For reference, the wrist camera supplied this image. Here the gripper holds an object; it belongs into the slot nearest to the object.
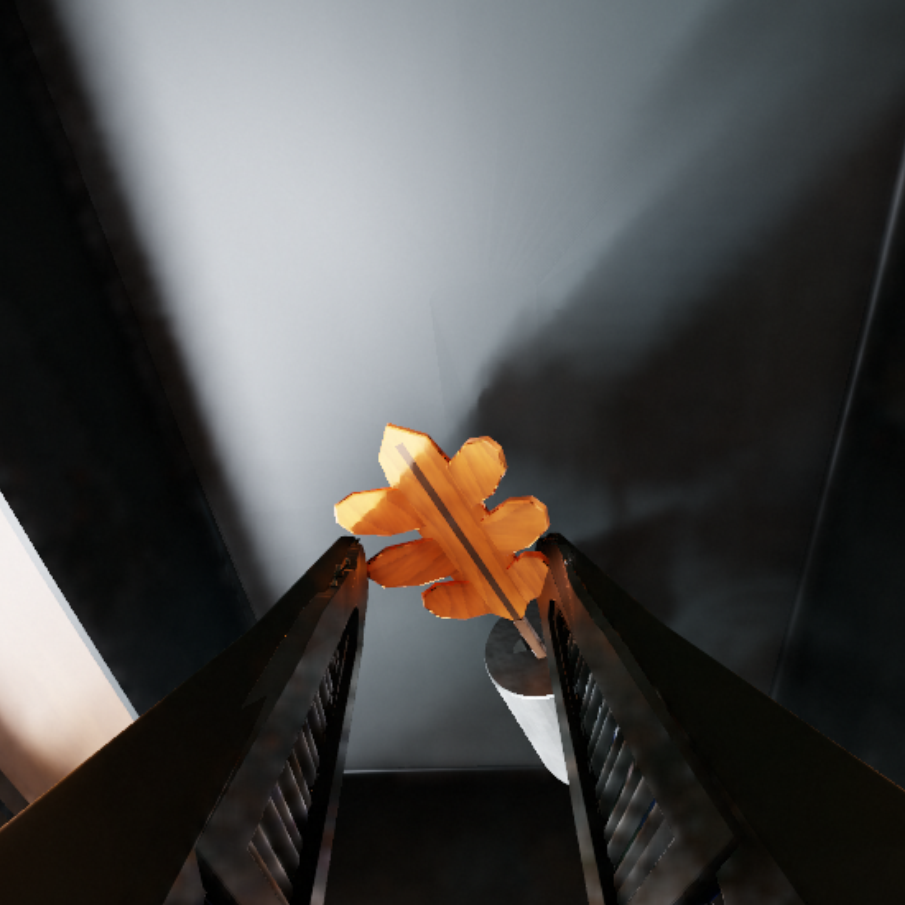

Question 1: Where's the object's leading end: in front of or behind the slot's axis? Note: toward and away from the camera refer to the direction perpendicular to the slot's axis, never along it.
In front
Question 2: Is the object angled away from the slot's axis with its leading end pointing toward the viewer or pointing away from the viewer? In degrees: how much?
2 deg away
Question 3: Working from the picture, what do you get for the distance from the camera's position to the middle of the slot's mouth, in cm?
12.4 cm
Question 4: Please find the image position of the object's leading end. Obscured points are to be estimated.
(542, 654)
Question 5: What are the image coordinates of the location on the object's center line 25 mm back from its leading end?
(492, 579)
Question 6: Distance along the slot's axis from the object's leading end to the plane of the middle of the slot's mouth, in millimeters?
0.8 mm
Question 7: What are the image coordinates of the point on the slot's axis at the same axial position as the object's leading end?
(541, 637)
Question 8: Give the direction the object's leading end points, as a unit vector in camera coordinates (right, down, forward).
[0.50, 0.76, 0.40]
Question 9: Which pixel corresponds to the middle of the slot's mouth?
(542, 639)
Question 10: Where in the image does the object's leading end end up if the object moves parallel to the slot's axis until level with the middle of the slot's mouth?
(544, 656)
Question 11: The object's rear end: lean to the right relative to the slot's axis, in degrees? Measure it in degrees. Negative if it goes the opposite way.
-4
